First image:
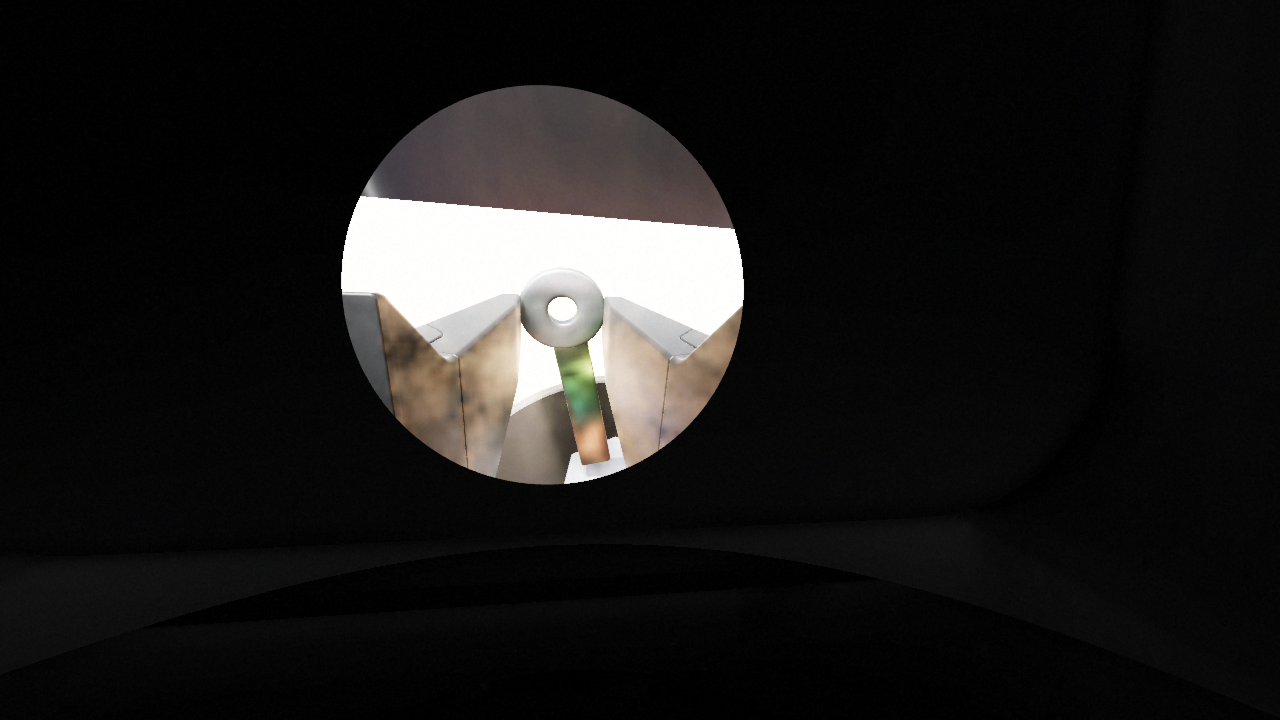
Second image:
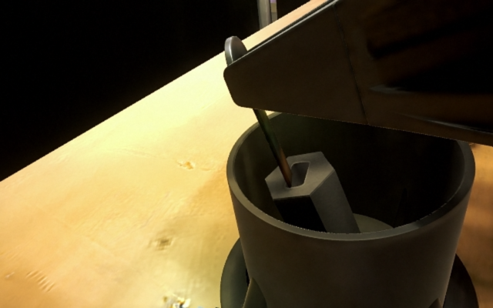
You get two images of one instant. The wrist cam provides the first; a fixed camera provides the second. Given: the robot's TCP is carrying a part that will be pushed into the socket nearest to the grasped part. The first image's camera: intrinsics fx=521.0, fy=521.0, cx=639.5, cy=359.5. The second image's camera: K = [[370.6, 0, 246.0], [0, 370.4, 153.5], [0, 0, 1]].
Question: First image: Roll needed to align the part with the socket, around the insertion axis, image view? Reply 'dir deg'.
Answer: cw 10.4
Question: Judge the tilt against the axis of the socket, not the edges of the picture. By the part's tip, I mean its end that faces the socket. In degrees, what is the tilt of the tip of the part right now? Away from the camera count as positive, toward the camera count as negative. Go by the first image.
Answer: +3.0°
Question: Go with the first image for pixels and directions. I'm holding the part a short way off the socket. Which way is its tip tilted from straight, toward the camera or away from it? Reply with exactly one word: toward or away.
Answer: away
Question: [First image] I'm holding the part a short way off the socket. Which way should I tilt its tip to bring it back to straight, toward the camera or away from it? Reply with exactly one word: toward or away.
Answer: toward
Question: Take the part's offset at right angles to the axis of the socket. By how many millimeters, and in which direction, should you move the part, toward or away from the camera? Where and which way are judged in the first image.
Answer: 2 mm toward the camera
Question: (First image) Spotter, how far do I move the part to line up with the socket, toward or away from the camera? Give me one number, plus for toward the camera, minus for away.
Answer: +2 mm
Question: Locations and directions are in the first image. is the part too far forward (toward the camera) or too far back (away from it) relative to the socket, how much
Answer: too far back, 2 mm
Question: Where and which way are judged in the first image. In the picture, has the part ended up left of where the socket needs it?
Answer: Yes
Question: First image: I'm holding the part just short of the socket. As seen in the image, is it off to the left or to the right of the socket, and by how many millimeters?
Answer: To the left, 4 mm
